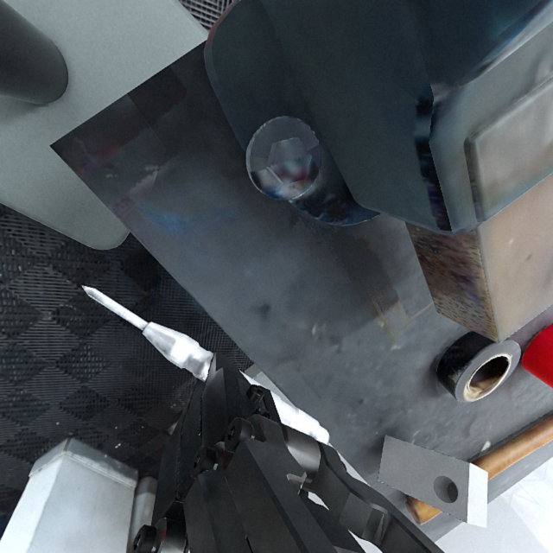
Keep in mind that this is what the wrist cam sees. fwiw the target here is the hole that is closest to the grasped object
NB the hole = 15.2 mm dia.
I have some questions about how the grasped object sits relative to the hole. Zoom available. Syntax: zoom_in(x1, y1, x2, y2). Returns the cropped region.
zoom_in(250, 293, 510, 553)
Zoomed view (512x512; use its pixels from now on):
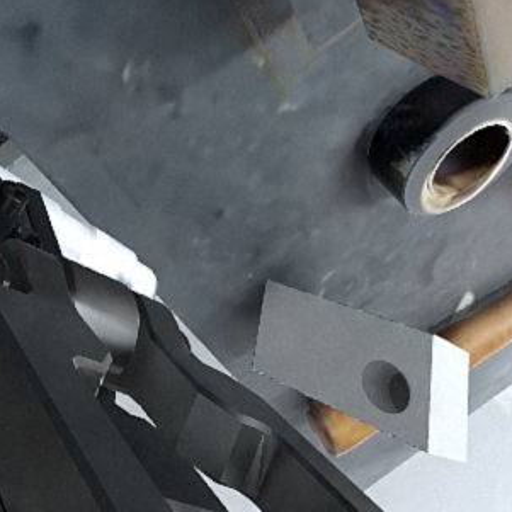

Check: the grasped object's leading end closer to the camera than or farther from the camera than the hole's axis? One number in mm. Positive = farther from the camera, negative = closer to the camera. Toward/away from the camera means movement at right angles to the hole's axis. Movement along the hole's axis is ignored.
5

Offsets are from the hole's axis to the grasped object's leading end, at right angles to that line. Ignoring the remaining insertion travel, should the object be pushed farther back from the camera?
No.

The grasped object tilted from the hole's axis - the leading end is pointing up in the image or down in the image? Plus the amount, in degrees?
down, 10 degrees

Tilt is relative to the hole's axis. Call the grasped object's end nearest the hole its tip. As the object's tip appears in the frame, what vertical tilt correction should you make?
Tip tilted up

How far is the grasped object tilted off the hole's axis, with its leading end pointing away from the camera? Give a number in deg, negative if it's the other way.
-22

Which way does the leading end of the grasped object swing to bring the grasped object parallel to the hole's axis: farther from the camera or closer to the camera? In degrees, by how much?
farther, 22 degrees

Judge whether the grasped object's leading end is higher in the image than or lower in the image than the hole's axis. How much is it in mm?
higher, 1 mm

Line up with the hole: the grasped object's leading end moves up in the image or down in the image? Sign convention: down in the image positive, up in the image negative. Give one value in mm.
1
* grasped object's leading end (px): [146, 293]
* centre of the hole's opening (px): [385, 386]
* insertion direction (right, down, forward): [0.69, 0.52, 0.50]
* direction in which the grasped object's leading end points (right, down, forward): [0.81, 0.57, 0.10]
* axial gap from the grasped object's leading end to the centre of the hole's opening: 130 mm
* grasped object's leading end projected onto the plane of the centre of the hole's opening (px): [369, 377]
